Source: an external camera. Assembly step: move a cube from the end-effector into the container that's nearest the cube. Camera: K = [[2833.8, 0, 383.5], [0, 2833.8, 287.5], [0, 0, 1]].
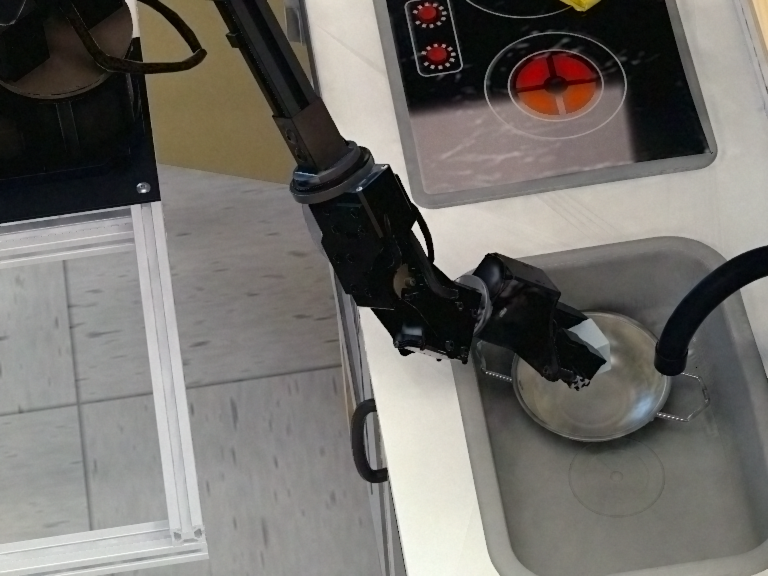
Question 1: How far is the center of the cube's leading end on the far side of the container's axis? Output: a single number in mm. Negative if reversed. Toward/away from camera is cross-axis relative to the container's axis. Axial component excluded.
-6.0
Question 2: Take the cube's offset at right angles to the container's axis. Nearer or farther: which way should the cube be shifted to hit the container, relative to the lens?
Farther
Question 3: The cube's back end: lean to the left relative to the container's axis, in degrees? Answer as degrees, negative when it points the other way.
6
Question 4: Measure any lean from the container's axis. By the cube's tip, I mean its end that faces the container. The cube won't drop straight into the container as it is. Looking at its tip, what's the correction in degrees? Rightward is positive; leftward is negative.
-6°
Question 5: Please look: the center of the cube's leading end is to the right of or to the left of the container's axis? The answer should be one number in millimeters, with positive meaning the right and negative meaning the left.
-3.5
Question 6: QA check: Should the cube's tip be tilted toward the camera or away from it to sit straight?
The tip should be tilted 10° away from the camera.
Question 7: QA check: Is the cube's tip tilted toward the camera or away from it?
The tip is tilted 10° toward the camera.
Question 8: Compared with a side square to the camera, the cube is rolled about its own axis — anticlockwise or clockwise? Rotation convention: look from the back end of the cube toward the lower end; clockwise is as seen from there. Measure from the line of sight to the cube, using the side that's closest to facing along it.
Anticlockwise
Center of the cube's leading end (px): (586, 364)
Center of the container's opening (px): (591, 373)
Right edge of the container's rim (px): (666, 375)
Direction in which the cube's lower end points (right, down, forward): [0.13, 0.72, 0.68]
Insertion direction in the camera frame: [0.04, 0.60, 0.80]
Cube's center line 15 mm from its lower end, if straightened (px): (586, 350)
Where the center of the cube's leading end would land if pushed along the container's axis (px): (585, 381)
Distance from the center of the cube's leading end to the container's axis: 6.9 mm
